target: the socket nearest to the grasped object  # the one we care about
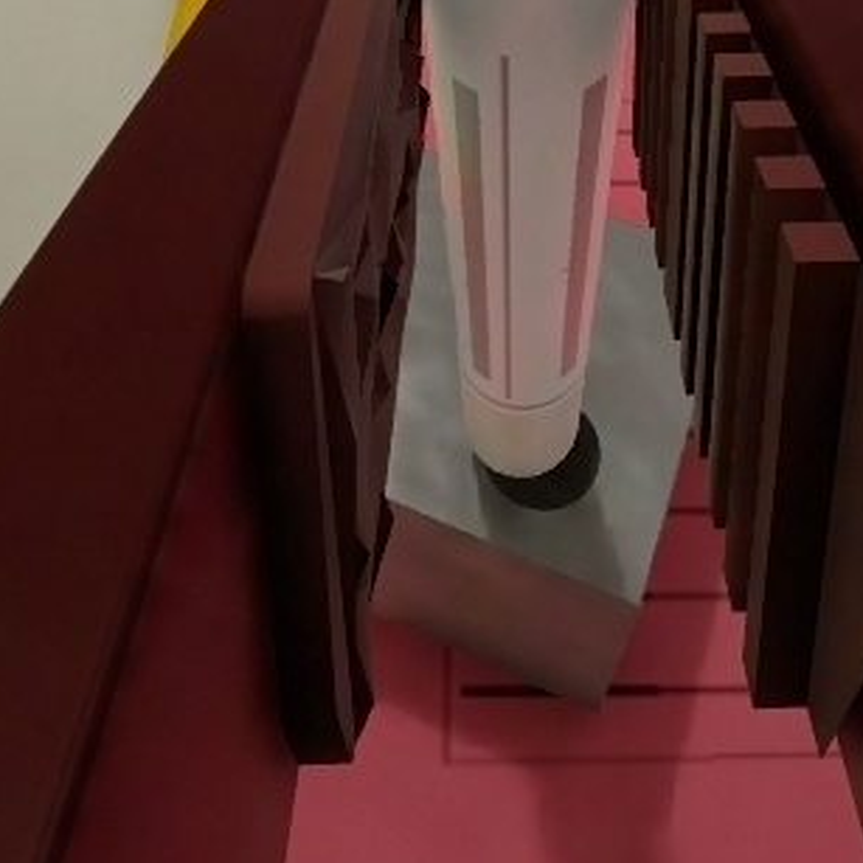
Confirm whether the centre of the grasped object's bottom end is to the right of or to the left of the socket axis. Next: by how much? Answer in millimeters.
Left, 3.2 mm
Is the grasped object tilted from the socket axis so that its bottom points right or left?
Right
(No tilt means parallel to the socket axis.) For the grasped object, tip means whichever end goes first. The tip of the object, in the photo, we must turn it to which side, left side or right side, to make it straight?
left
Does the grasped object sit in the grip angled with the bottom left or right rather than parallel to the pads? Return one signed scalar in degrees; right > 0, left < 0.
0
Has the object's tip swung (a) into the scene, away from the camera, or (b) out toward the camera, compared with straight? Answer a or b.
a
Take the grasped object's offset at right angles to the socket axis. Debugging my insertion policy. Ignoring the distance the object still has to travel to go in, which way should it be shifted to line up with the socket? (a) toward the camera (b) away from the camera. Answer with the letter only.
a
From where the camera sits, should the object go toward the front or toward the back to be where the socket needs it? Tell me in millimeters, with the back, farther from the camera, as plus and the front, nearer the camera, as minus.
-1.2 mm
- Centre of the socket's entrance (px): (541, 449)
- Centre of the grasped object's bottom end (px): (521, 419)
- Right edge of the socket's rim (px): (600, 462)
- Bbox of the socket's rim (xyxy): [482, 393, 600, 510]
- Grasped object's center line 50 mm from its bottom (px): (524, 245)
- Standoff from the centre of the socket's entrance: 4.5 mm
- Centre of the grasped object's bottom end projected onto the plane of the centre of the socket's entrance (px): (519, 435)
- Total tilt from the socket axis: 9 degrees
